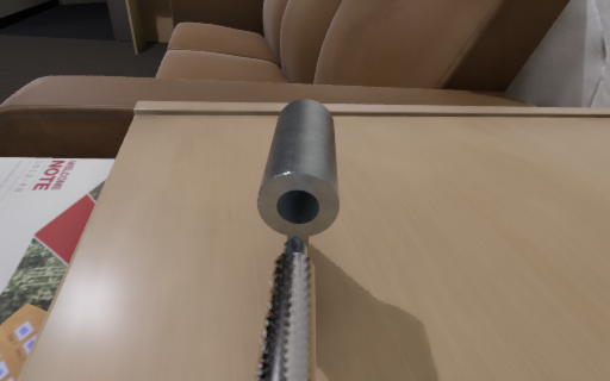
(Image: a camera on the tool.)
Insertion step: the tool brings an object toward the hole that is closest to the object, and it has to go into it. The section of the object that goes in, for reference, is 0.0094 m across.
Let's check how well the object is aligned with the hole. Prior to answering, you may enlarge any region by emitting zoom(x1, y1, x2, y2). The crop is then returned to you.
zoom(200, 170, 400, 370)
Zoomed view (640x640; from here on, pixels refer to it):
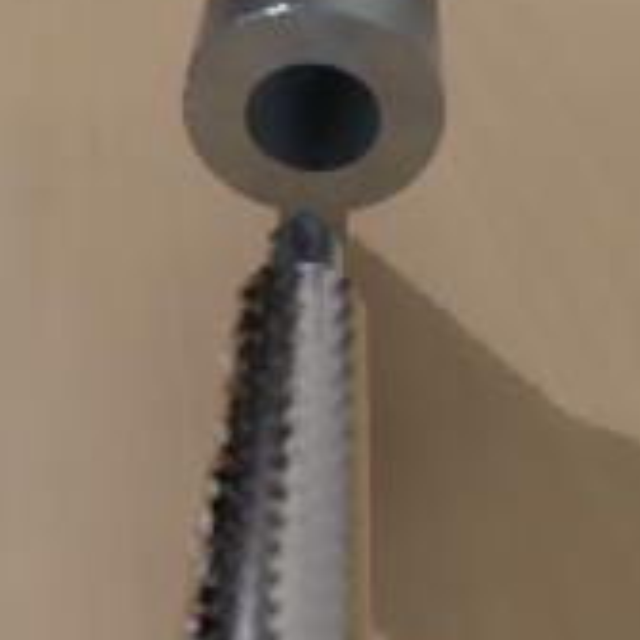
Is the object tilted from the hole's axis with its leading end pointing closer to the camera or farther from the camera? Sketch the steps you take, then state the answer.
Leading end at (305, 215)
30 mm back along its center line: (280, 543)
If it were straight, that would be at (270, 597)
The difference has a component of 47.2 px closer to the camera
At about 9.77 px/mm, that's 47.2 / 9.77 = 4.8 mm
Its rear end leans asin(4.8 / 30) = 9° that way, so its leading end points farther from the camera
Answer: Farther
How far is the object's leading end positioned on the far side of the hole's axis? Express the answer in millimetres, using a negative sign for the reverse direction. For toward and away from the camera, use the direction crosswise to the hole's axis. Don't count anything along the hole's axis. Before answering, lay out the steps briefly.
Leading end at (305, 215), hole at (312, 119)
Gap along the axis ≈ 5.2 mm
Pushed straight in, it lands at (309, 170)
Its miss has a component of 51.4 px farther from the camera
Scale that way ≈ 9.47 px/mm
Offset = 51.4 / 9.47 = 5.4 mm
Answer: 5.4
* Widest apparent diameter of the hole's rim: 138 px
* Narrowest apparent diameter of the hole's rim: 107 px
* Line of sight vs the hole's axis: 39°
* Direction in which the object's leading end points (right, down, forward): [0.02, -0.45, 0.89]
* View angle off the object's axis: 35°
